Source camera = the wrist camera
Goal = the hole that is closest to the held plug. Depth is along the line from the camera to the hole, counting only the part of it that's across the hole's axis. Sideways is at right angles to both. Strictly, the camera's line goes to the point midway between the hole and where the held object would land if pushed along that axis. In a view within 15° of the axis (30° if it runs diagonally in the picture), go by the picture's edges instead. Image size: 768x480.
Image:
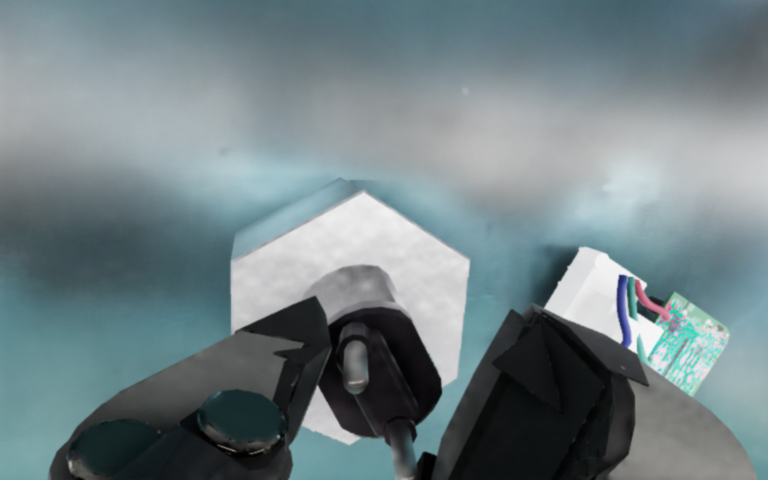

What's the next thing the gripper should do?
Tilt the held plug's tail end 9° right and 10° to the far side, pivoting on its leading end. Then guide it straight in.
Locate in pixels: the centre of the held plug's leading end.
(375, 362)
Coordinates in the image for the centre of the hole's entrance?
(356, 326)
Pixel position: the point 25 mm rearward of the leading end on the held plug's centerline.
(381, 425)
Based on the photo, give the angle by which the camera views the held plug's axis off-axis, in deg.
24°
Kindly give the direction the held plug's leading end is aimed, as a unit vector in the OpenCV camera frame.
[-0.06, -0.15, 0.99]
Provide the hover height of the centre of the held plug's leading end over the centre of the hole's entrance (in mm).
20 mm
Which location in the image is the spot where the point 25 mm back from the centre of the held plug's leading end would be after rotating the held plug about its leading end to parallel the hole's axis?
(413, 433)
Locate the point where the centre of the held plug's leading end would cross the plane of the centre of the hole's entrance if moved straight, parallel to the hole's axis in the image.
(356, 325)
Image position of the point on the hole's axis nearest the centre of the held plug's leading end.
(375, 363)
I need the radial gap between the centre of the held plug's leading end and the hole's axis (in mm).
0 mm
